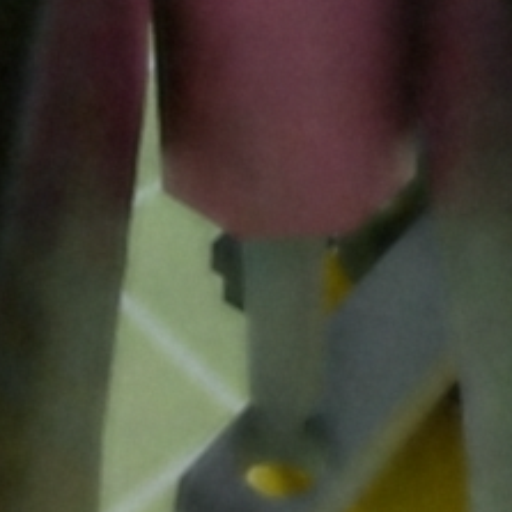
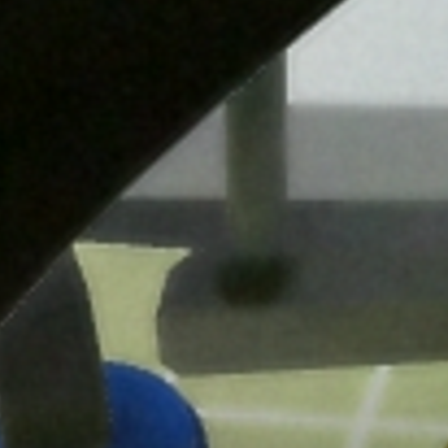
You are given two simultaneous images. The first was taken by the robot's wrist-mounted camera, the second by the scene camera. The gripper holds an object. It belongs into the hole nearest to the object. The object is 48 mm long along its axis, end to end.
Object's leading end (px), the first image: (284, 426)
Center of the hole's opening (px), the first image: (281, 451)
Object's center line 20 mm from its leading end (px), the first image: (284, 223)
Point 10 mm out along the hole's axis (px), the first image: (289, 365)
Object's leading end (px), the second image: (258, 257)
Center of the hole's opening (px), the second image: (252, 278)
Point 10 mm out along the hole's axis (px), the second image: (247, 184)
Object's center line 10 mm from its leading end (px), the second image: (256, 157)
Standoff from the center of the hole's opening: 2.0 mm
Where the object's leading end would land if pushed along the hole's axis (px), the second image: (259, 276)
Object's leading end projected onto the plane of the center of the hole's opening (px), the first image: (282, 443)
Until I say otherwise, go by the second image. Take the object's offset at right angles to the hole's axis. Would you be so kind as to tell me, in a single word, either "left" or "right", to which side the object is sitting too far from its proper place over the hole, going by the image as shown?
right
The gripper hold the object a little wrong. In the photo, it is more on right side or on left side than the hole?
Right side
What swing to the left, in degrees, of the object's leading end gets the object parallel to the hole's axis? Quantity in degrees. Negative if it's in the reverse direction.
-2
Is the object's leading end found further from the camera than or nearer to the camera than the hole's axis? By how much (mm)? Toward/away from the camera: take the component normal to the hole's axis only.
0.3 mm further
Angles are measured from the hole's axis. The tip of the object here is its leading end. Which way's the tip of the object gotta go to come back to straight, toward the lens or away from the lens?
Away
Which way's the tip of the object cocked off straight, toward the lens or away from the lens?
Toward
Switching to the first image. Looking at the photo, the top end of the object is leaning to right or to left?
left
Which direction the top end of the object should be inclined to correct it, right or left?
It should be inclined to the right.
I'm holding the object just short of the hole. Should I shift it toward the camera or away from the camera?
I should shift it toward the camera.
